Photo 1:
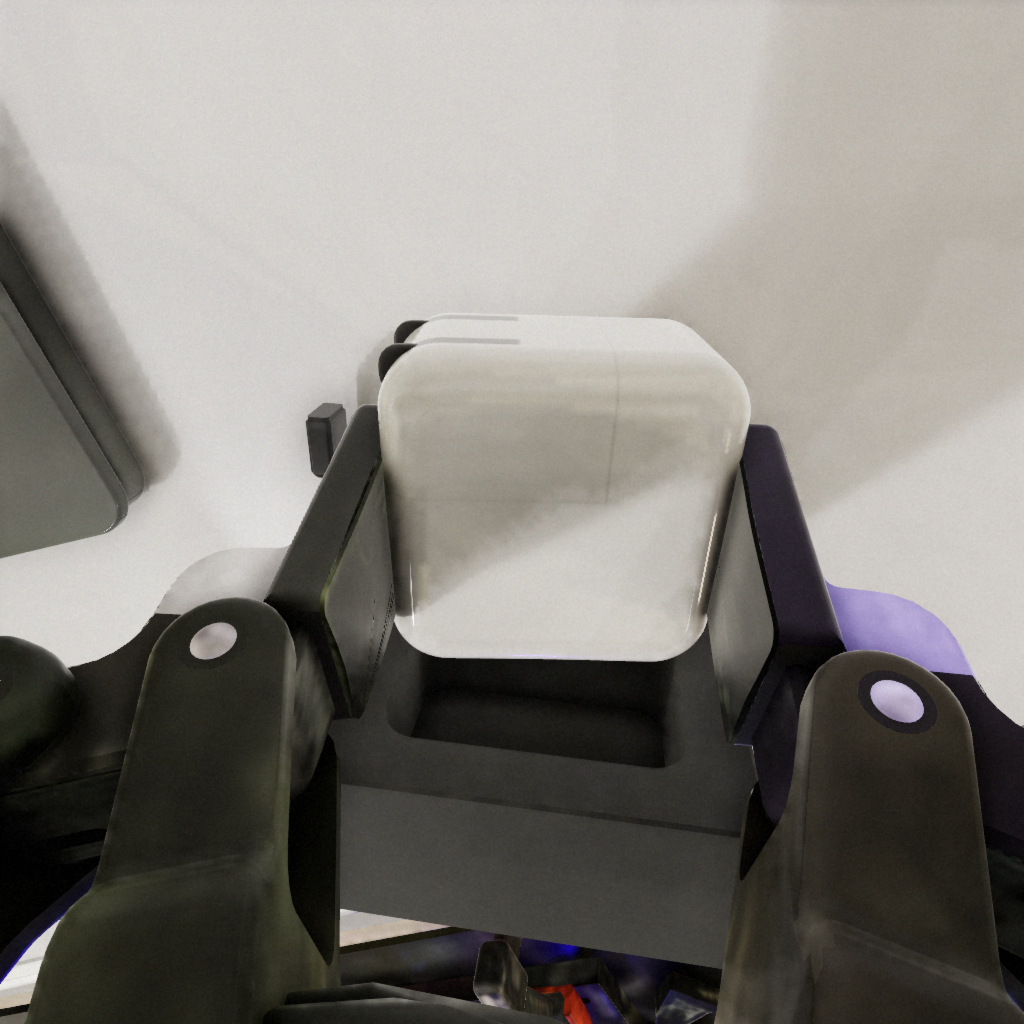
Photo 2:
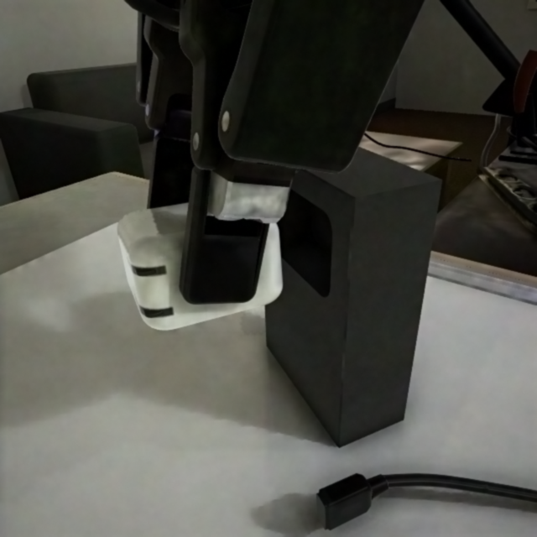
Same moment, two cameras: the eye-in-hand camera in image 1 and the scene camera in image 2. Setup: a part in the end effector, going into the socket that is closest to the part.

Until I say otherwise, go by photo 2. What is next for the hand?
Turn the part 8° clockwise, as seen from its tail end. Then guide it straight in.
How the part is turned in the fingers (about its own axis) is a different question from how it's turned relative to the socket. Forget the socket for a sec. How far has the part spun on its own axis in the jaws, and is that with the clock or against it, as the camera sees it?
6 degrees against the clock
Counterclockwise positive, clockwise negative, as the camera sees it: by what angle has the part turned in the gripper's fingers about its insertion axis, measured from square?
6°
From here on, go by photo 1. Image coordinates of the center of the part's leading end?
(544, 614)
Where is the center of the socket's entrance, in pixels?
(539, 680)
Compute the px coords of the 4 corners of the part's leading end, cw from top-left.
(431, 569), (649, 573), (682, 670), (413, 665)
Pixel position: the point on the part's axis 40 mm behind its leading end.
(560, 371)
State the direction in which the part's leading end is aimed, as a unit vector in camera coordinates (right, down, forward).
[-0.03, 0.88, 0.48]
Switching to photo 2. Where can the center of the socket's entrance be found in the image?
(296, 234)
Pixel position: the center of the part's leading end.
(261, 242)
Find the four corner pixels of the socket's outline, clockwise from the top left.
(267, 173), (333, 217), (329, 304), (270, 246)
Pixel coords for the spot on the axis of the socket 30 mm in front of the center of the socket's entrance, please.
(216, 252)
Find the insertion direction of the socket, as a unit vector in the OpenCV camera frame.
[0.91, -0.23, 0.34]
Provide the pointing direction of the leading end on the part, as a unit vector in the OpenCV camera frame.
[0.91, -0.21, 0.34]
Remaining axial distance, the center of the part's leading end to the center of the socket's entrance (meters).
0.0138 m
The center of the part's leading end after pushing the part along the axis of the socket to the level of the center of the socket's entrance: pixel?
(296, 234)
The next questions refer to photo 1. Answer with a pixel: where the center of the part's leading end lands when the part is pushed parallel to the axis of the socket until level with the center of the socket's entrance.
(539, 680)
